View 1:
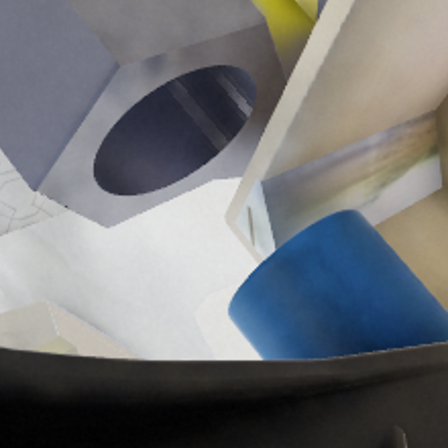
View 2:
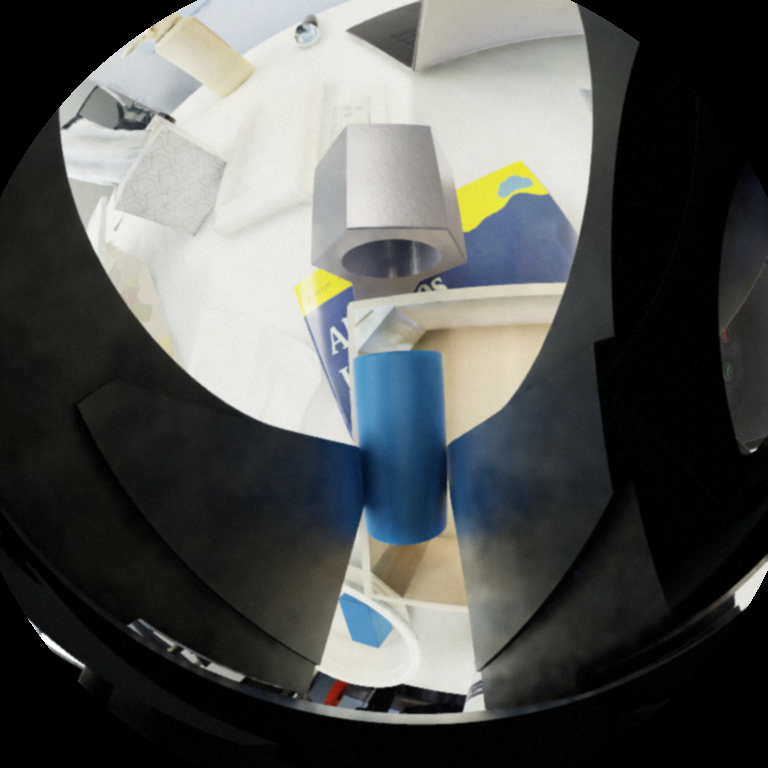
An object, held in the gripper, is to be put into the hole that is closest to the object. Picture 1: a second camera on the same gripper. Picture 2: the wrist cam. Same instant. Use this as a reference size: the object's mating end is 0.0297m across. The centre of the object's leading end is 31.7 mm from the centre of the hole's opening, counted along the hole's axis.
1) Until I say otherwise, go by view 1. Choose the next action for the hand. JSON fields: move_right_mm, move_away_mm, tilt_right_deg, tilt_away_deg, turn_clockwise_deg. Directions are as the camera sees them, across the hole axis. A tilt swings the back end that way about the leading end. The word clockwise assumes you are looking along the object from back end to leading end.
{"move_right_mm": -1.3, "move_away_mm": -1.5, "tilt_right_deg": 0, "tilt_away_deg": 1, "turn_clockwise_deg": 0}
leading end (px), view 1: (294, 261)
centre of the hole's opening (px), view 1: (180, 134)
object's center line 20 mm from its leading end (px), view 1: (365, 347)
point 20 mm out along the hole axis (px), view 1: (246, 215)
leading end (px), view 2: (397, 354)
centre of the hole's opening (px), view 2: (391, 261)
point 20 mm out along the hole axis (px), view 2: (394, 318)
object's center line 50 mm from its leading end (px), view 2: (405, 500)
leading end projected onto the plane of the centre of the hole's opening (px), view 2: (391, 263)
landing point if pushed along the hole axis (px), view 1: (188, 132)

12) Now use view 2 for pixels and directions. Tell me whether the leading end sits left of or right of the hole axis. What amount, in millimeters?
right, 0.2 mm
